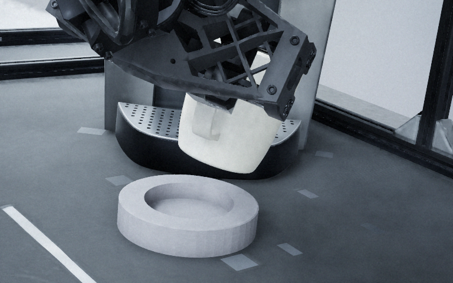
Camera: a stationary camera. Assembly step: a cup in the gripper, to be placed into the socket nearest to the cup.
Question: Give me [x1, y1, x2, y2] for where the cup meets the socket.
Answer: [110, 40, 350, 280]
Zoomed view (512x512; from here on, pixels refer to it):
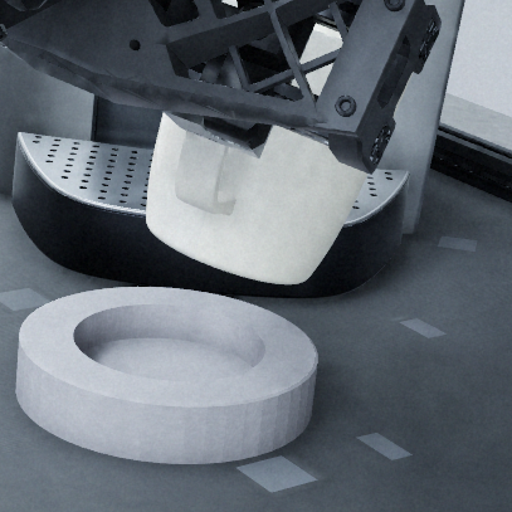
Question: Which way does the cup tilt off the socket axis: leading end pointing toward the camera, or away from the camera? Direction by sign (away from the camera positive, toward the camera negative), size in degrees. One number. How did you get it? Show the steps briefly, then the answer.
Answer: If it were straight, the cup would be seen about 70° from end-on
It's seen about 78° from end-on
Its rear end leans 78 - 70 = 8° away from the camera, so its leading end points toward the camera
Final answer: -8
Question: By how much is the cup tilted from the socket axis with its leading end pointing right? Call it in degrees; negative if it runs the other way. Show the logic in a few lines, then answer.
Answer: Leading end at (225, 253)
30 mm back along its center line: (254, 173)
If it were straight, that would be at (234, 171)
The difference has a component of 20.4 px right
At about 2.89 px/mm, that's 20.4 / 2.89 = 7.1 mm
Its rear end leans asin(7.1 / 30) = 14° that way, so its leading end points left
Final answer: -14
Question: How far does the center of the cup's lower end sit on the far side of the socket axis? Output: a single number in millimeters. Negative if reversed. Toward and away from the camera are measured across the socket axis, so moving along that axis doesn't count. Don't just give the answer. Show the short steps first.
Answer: Leading end at (225, 253), socket at (169, 340)
Gap along the axis ≈ 39.4 mm
Pushed straight in, it lands at (215, 356)
Its miss has a component of 11.0 px toward the camera
Scale that way ≈ 1.09 px/mm
Offset = 11.0 / 1.09 = 10.1 mm
Final answer: -10.1
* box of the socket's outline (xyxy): [73, 304, 265, 381]
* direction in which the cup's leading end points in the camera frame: [-0.33, 0.92, 0.19]
